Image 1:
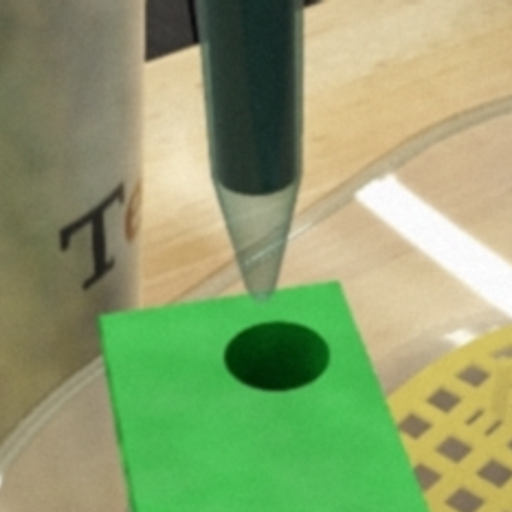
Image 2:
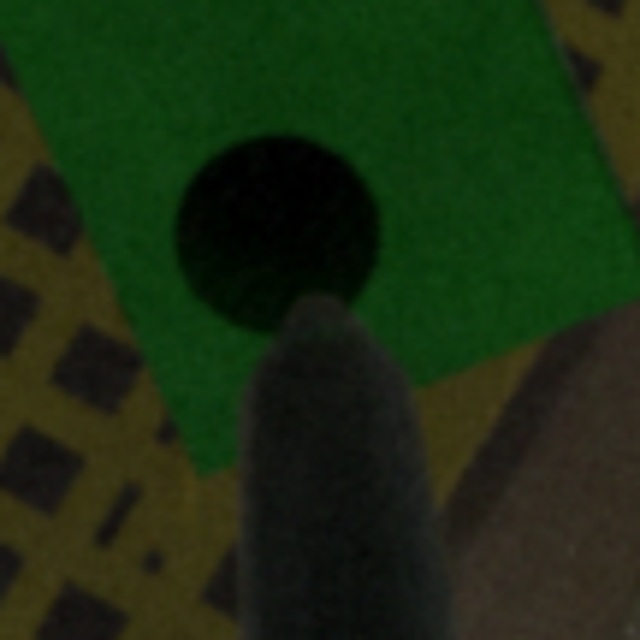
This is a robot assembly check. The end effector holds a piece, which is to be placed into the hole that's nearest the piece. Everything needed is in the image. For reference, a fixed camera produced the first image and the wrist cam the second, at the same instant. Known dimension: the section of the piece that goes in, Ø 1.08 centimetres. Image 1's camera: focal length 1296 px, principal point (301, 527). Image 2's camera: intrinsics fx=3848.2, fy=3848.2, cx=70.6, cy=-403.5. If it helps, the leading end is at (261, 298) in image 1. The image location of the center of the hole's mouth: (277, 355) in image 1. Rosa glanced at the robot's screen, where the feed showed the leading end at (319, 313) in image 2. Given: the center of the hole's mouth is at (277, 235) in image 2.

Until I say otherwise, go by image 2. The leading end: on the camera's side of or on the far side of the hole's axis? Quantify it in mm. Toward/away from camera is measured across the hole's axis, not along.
far side, 3.3 mm
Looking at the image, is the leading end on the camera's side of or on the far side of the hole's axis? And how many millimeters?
far side, 3.3 mm
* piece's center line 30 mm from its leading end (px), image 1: (253, 76)
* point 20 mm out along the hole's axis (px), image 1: (273, 223)
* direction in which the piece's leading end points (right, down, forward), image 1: [0.00, 0.67, 0.74]
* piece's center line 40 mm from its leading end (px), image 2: (341, 565)
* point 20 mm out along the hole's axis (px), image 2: (284, 338)
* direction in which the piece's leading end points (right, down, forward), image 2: [0.03, -0.15, 0.99]
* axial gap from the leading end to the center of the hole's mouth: 6.5 mm
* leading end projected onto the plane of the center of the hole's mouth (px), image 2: (315, 280)
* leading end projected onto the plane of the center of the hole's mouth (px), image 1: (262, 337)
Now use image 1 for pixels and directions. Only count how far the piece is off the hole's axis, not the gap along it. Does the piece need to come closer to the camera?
Yes.
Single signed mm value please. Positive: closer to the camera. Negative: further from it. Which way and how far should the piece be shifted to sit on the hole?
3.6
